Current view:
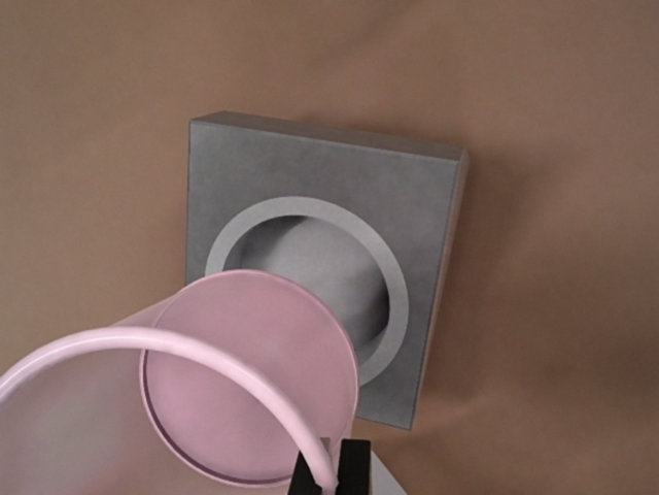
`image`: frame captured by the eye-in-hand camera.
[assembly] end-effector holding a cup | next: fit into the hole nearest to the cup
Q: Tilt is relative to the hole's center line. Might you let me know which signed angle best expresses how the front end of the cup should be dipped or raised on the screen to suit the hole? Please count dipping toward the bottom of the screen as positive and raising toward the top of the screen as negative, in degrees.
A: -10.3°
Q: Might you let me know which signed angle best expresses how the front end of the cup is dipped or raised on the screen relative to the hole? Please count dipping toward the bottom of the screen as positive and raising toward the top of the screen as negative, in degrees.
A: +10.3°
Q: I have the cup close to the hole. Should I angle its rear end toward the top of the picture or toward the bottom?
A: Bottom
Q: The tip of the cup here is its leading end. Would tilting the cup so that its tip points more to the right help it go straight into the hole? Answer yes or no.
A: yes
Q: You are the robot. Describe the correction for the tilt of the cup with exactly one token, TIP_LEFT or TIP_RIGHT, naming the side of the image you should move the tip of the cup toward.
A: TIP_RIGHT
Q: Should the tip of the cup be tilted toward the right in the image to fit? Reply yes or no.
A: yes
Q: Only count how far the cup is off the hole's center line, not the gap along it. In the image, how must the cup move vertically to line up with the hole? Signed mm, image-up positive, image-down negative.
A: +1.3 mm
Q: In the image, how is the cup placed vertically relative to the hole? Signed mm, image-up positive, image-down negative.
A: -1.3 mm
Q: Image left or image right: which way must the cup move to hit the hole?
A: Image left
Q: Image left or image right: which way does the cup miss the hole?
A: Image right
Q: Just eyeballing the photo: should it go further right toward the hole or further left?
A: It should go further left.
